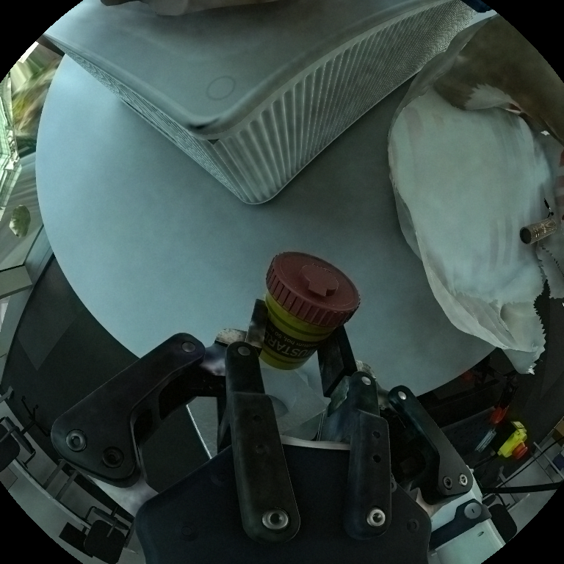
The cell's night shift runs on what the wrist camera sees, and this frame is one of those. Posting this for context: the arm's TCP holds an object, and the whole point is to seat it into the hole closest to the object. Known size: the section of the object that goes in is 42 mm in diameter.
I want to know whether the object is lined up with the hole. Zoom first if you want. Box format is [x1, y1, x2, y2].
[130, 190, 420, 480]
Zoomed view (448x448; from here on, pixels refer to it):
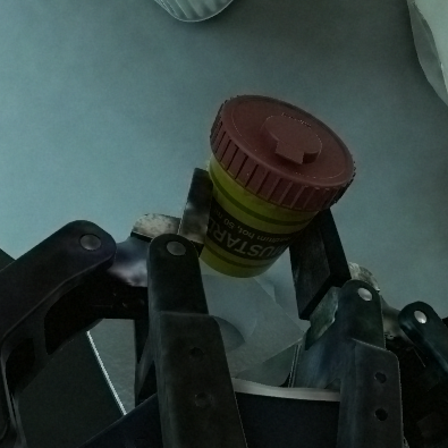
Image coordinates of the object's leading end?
(232, 240)
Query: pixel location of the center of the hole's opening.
(205, 312)
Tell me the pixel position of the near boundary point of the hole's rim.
(199, 355)
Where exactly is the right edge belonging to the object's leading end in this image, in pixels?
(274, 252)
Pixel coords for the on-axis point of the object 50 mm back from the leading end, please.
(285, 145)
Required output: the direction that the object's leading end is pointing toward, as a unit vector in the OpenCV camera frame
[-0.35, 0.78, 0.52]
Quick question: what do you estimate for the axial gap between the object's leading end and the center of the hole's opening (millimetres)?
36.6 mm
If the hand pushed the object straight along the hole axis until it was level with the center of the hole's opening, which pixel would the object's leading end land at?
(224, 295)
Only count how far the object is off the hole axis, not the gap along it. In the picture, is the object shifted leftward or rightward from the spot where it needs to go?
It's shifted rightward.
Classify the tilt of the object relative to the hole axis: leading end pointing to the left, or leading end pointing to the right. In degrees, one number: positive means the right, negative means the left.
-15
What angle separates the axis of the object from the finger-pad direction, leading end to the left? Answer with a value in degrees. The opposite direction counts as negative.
+1
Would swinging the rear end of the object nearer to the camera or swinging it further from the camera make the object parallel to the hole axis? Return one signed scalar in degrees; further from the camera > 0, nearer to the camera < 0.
+5
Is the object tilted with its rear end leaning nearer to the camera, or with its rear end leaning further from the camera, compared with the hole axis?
Nearer
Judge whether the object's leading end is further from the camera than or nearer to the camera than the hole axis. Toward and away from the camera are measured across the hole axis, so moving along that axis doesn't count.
Further
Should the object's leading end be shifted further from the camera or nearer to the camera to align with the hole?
Nearer
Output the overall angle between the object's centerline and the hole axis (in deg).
16°
